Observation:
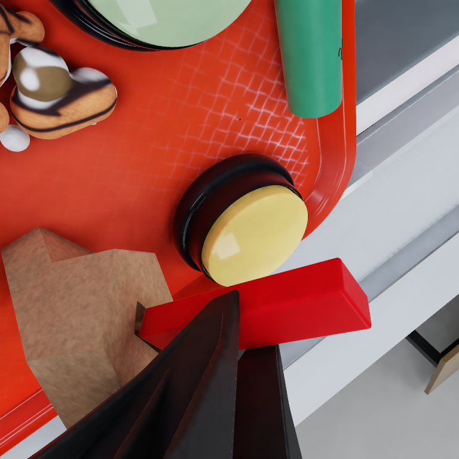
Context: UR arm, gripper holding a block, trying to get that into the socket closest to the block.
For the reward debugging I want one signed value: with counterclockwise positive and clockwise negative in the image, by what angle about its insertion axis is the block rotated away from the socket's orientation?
-6°
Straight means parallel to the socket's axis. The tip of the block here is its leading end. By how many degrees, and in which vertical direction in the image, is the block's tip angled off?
2° down
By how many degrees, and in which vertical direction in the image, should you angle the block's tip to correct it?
2° up
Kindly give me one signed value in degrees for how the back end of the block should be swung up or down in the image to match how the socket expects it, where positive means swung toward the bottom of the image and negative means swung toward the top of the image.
+2°
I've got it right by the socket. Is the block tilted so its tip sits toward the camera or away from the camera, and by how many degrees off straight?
Tip away from the camera, 20°
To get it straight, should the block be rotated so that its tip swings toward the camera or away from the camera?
Toward the camera
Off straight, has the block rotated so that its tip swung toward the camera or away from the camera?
Away from the camera
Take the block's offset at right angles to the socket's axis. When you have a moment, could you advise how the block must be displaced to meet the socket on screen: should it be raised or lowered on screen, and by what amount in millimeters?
Raised, 3.4 mm
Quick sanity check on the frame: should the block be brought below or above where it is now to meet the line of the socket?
Above
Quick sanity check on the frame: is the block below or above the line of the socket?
Below
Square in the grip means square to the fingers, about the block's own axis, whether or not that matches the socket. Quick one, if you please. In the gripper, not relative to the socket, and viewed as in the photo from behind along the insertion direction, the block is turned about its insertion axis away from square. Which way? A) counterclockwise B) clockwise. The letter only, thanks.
A
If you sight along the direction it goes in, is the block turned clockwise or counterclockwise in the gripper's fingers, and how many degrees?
Counterclockwise, 10 degrees
